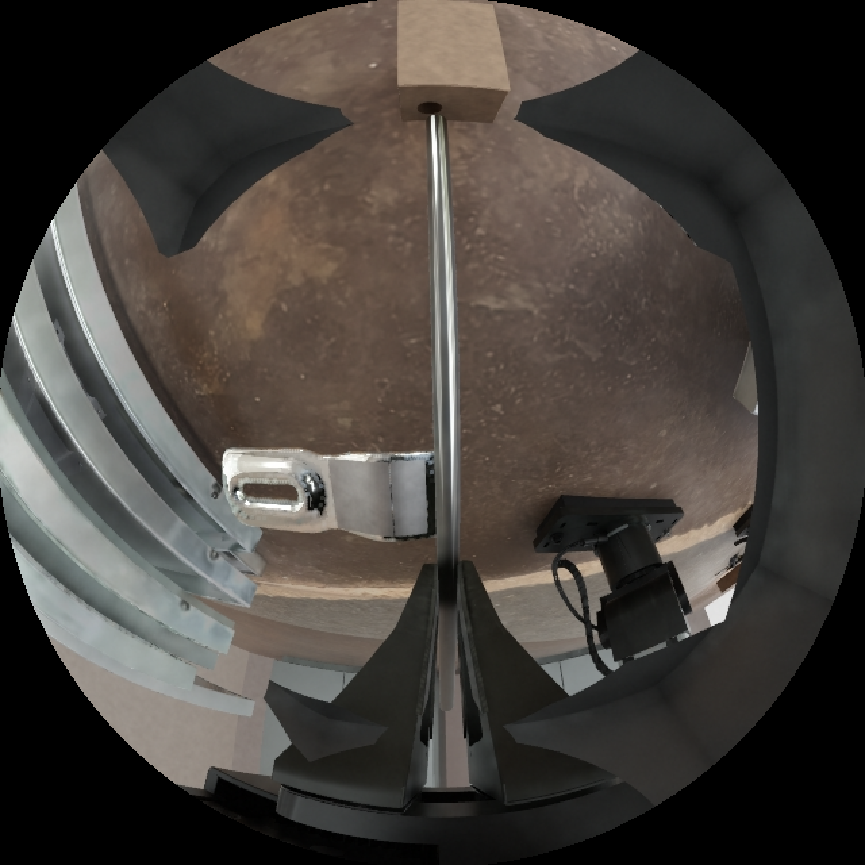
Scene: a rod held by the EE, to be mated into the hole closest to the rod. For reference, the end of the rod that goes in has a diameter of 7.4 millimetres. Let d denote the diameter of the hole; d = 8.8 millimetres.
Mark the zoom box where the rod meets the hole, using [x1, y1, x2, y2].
[340, 70, 480, 210]
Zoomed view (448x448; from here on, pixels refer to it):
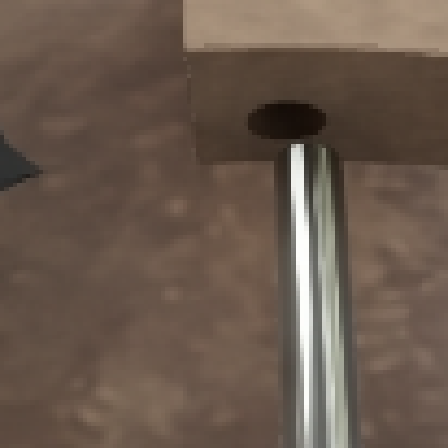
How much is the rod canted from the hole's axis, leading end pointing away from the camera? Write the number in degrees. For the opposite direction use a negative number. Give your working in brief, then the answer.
If it were straight, the rod would be seen about 57° from end-on
It's seen about 41° from end-on
Its back end leans 57 - 41 = 16° towards the camera, so its leading end points away from the camera
=> 16
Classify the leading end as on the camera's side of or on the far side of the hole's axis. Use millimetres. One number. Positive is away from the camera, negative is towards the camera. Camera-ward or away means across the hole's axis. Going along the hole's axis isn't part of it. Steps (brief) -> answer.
Leading end at (307,158), hole at (286,121)
Gap along the axis ≈ 4.9 mm
Pushed straight in, it lands at (305,127)
Its miss has a component of 6.7 px away from the camera
Scale that way ≈ 4.37 px/mm
Offset = 6.7 / 4.37 = 1.5 mm
=> 1.5
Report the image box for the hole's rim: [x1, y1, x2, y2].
[245, 101, 327, 140]
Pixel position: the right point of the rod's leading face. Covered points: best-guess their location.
(341,157)
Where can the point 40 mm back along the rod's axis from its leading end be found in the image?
(320,418)
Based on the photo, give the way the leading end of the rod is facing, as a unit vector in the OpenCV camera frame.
[-0.03, -0.98, -0.19]
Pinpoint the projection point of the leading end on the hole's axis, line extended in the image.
(287,152)
